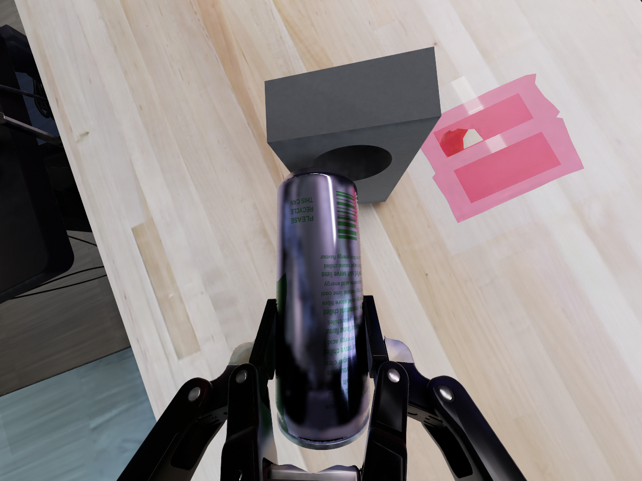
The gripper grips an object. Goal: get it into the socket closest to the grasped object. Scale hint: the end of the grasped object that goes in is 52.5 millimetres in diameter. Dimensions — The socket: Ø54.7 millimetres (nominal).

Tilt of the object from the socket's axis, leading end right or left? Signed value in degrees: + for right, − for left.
1

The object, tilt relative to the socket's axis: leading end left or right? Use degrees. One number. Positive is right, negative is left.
1

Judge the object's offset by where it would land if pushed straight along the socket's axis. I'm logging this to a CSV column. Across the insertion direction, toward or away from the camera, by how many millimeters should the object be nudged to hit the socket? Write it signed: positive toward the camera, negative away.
-3

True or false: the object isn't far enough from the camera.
True

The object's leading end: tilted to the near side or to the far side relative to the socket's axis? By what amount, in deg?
6 deg to the far side

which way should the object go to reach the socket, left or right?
right

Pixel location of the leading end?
[316, 183]

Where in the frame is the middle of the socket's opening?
[349, 167]

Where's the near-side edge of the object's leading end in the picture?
[312, 165]

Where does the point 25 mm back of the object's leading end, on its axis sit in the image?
[317, 219]

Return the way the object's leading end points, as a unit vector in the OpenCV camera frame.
[-0.03, -0.98, 0.17]

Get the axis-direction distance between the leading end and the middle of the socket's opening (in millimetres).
11

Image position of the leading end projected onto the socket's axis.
[350, 182]

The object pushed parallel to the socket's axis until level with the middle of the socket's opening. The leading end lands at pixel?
[315, 168]
